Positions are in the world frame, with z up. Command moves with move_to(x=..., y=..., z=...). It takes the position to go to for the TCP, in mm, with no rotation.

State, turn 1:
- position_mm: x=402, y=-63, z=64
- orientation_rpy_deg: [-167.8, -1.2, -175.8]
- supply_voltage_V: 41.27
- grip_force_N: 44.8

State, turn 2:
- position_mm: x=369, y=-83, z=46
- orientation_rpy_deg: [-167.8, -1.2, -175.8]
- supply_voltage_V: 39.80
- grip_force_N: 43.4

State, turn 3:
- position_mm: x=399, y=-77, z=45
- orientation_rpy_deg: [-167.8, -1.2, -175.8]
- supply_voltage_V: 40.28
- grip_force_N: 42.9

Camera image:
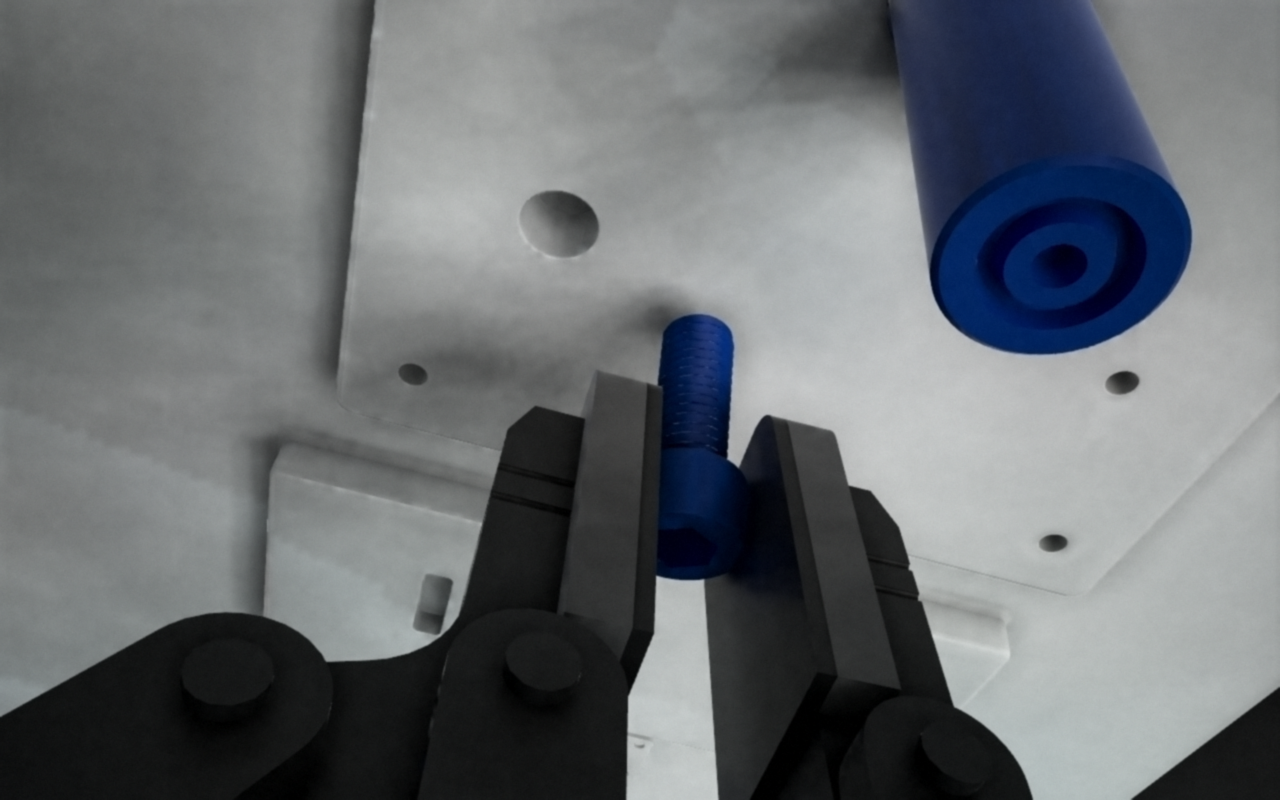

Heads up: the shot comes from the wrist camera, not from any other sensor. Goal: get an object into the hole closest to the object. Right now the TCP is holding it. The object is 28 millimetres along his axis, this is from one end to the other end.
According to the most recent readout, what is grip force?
42.9 N
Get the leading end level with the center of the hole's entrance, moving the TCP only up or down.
move_to(x=399, y=-77, z=39)
